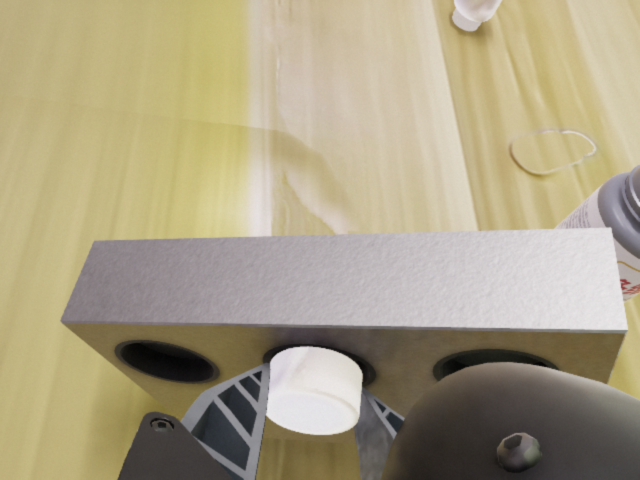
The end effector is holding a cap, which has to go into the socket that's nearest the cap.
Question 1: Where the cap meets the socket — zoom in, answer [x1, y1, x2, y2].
[220, 290, 390, 460]
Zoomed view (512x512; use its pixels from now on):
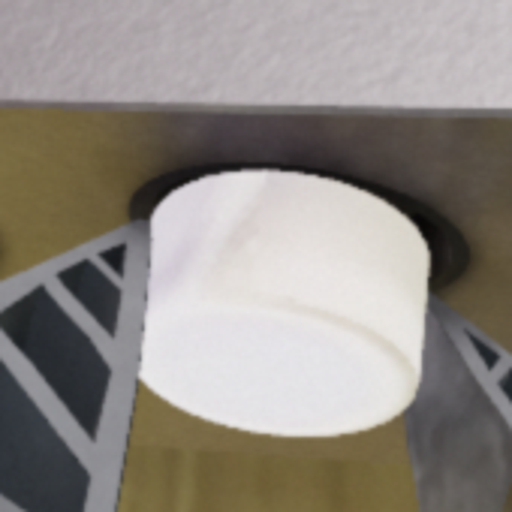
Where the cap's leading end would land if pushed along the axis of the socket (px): x=292, y=223
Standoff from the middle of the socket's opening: 1.9 mm
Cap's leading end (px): x=289, y=241
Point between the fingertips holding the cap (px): x=277, y=274
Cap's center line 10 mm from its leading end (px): x=276, y=335

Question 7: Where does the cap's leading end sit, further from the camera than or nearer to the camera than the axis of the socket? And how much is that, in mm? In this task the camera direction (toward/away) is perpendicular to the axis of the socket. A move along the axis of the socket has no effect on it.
3.3 mm nearer
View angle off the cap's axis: 61 degrees
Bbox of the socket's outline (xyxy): [147, 170, 451, 296]
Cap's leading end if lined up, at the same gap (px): x=295, y=255
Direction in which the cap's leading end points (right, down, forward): [0.12, -0.74, 0.66]

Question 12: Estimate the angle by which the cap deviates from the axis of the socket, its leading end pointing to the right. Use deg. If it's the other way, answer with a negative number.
0
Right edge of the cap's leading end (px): x=428, y=262

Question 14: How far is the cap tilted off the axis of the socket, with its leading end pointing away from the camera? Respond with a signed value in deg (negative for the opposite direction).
8

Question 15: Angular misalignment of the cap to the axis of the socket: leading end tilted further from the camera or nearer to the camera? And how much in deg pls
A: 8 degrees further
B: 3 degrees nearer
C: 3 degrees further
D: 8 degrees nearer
A
